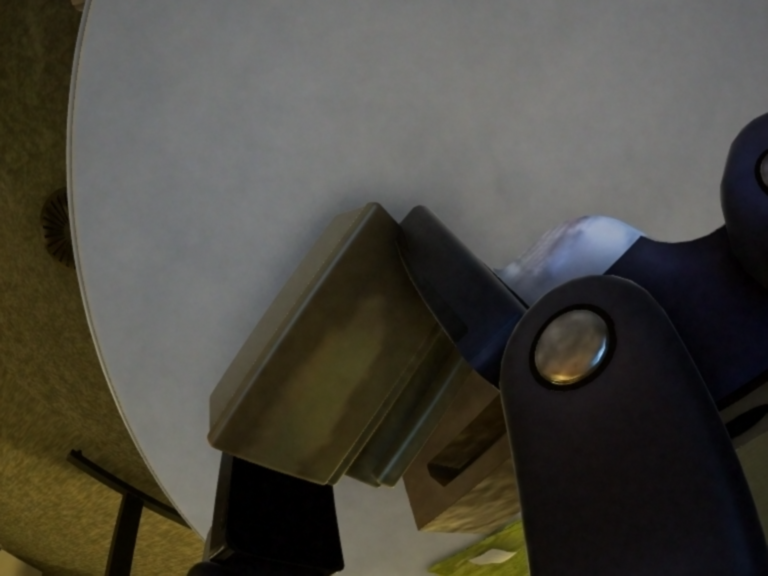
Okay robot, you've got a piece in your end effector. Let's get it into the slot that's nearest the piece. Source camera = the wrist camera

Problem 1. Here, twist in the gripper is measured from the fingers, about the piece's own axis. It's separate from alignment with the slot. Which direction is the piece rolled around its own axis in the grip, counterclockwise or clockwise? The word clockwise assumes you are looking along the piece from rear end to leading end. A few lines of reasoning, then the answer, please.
Across its leading end, its midline runs from (379, 490) to (484, 332)
Square in the fingers, that would run from (368, 464) to (507, 348)
So it's rolled about 26° counterclockwise
Final answer: counterclockwise

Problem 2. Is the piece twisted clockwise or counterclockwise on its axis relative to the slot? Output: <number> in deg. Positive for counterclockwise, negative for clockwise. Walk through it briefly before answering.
Across its leading end, its midline runs from (379, 490) to (484, 332)
Matched to the slot, that would run from (368, 463) to (507, 349)
So it's rolled about 26° counterclockwise
Final answer: +26

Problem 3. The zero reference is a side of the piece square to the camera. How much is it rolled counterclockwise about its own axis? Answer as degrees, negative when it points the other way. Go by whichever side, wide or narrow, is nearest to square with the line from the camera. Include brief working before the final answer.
Across its leading end, its midline runs from (379, 490) to (484, 332)
Square to the camera, that would run from (380, 492) to (482, 331)
So it's rolled about 2° clockwise
Final answer: -2

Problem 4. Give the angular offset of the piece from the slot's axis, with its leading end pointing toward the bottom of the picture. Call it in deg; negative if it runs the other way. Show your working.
Leading end at (433, 413)
30 mm back along its center line: (325, 344)
If it were straight, that would be at (311, 369)
The difference has a component of 28.7 px toward the top of the picture
At about 5.42 px/mm, that's 28.7 / 5.42 = 5.3 mm
Its rear end leans asin(5.3 / 30) = 10° that way, so its leading end points toward the bottom of the picture
Final answer: +10
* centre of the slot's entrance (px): (487, 427)
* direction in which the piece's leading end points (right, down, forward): [0.72, 0.57, 0.39]
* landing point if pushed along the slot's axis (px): (485, 429)
